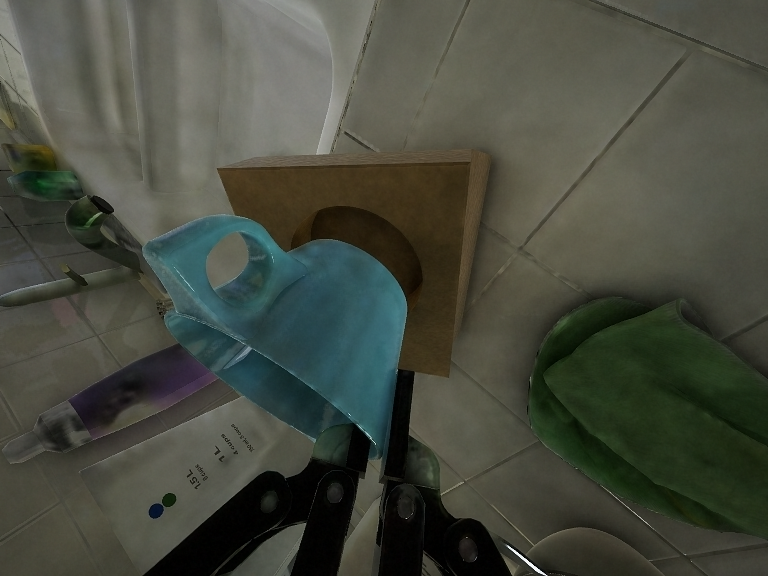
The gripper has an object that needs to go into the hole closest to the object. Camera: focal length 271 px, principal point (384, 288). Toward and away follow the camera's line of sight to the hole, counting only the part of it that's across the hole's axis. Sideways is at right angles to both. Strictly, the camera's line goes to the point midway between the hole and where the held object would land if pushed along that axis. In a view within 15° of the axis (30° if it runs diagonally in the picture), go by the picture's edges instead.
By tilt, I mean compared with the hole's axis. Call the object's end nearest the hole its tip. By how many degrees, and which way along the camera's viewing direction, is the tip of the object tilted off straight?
14° toward the camera
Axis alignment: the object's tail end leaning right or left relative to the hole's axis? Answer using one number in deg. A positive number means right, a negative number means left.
-4
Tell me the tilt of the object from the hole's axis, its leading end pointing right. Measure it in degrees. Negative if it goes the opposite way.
4
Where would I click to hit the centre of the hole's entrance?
(353, 275)
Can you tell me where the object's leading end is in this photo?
(351, 289)
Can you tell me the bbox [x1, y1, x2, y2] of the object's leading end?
[299, 237, 408, 330]
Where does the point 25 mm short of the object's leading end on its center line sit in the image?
(325, 323)
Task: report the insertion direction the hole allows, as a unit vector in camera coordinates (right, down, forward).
[0.26, -0.56, 0.78]
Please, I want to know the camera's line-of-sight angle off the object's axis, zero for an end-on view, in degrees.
56°
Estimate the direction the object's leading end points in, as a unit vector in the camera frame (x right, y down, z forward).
[0.42, -0.66, 0.62]
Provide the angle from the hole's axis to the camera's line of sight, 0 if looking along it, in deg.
39°
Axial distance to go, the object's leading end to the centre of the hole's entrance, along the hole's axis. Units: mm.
12.2 mm
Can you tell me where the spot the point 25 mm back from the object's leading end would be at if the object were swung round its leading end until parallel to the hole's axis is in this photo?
(332, 319)
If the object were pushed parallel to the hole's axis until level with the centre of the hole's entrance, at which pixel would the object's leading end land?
(358, 277)
